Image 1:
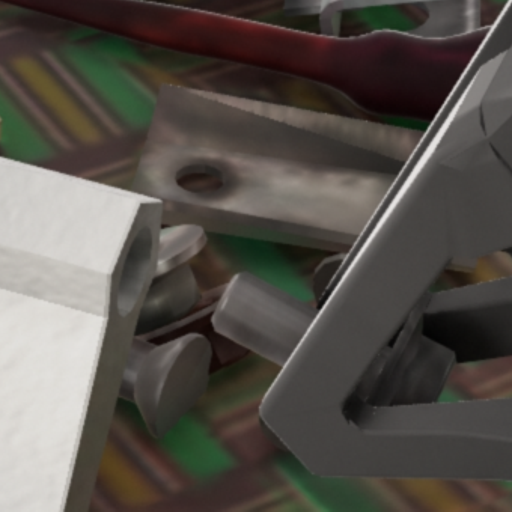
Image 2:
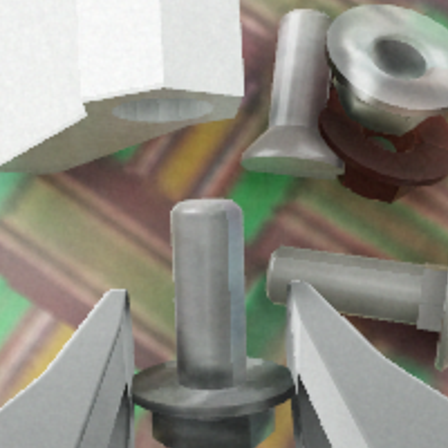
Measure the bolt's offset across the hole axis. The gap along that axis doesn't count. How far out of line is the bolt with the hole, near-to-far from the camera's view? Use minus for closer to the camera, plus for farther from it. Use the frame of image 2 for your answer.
+4.7 mm

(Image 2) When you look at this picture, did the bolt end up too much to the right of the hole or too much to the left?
right

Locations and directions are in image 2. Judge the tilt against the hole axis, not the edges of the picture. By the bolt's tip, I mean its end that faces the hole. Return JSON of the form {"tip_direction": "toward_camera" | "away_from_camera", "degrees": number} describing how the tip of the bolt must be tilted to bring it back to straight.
{"tip_direction": "away_from_camera", "degrees": 15}
